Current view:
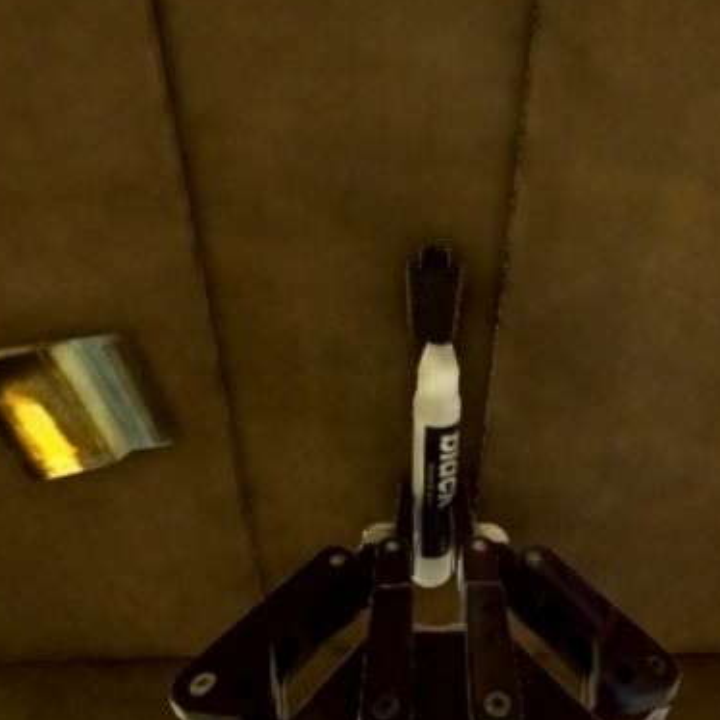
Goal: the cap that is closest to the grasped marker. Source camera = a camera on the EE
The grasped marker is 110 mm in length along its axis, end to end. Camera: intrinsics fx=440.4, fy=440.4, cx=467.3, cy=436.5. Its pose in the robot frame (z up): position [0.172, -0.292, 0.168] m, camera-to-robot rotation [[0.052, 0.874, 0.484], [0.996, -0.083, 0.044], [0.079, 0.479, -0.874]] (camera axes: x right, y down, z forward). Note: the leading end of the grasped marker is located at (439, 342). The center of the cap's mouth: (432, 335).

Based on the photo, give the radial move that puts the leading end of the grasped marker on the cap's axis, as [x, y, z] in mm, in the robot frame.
[-0.3, -2.6, 0.2]
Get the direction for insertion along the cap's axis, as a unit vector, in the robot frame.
[-0.99, 0.13, 0.00]
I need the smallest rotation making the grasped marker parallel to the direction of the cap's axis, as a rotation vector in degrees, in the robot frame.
[0, 0, 0]
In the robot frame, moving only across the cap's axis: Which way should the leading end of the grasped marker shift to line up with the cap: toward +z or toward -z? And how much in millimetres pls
Unclear from this view: somewhere between 8.0 mm -z and 2.0 mm +z. I'd look again from closer, or from another side.
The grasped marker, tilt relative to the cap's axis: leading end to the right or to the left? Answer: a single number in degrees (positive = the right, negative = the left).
0
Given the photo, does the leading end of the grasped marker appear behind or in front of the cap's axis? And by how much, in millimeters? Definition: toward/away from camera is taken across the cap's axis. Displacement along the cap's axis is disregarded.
Can't tell exactly from this view: probably between 8.0 mm in front and 2.0 mm behind. I'd look again from closer, or from another side.
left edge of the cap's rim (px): (410, 334)
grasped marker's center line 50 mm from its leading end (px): (434, 464)
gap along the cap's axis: 2.4 mm
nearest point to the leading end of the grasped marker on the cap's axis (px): (431, 342)
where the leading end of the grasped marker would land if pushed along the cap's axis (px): (439, 335)
